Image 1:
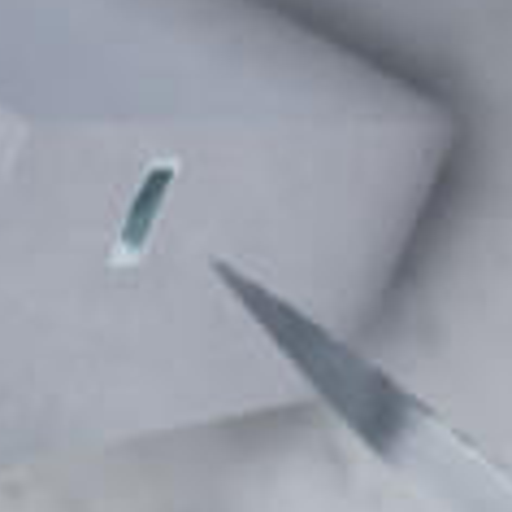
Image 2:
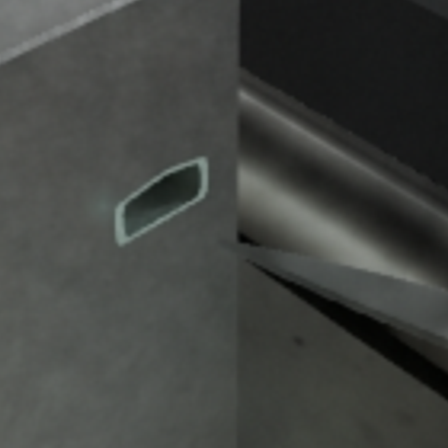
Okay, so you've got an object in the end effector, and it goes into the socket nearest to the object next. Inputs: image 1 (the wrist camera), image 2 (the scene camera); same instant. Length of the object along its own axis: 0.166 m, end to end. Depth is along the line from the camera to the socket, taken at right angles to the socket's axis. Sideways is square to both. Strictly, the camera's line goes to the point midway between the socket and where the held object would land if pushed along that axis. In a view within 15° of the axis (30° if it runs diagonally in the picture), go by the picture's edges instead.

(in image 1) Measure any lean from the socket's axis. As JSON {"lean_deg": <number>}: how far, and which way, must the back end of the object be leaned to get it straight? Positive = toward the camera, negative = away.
{"lean_deg": -20}

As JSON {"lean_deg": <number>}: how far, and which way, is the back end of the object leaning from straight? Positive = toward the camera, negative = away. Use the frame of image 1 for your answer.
{"lean_deg": 20}

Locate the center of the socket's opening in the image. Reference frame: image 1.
[142, 212]

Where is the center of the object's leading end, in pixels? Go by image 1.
[206, 255]

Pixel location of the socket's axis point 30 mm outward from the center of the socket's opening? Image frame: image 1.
[407, 385]

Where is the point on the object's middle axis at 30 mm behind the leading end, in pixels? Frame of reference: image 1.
[405, 431]

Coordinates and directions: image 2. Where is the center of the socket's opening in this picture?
[162, 197]

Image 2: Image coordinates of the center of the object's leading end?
[218, 242]

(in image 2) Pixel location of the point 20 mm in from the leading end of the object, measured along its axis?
[384, 293]

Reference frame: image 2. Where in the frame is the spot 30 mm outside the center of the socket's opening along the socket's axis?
[411, 381]

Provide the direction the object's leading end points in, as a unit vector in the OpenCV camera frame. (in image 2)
[-0.67, -0.12, 0.73]

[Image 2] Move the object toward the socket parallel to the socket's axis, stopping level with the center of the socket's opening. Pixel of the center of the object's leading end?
[161, 200]

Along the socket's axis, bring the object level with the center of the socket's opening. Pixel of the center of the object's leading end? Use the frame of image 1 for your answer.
[143, 214]

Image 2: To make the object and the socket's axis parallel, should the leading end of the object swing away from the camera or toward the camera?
Toward

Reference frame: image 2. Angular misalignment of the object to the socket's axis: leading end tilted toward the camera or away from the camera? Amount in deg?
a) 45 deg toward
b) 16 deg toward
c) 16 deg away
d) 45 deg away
c
